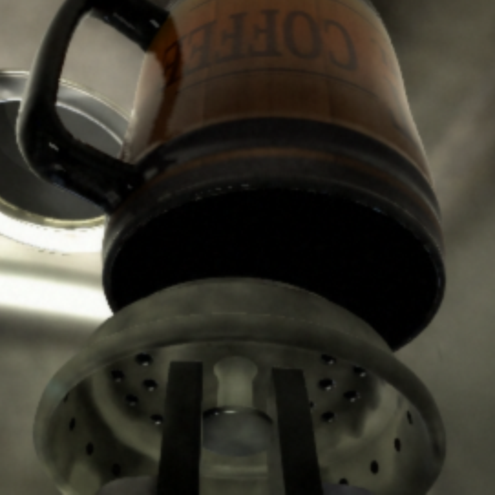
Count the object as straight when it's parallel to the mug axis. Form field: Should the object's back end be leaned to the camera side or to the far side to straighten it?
The back end should be leaned 10° to the far side.
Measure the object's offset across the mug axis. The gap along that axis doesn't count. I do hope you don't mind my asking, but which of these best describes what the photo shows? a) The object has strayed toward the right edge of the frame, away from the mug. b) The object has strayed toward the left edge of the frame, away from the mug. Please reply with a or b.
b
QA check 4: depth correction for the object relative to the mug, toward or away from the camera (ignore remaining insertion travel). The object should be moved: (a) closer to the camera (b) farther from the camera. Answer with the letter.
a
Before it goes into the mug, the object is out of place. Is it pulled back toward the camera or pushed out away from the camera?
Pushed out
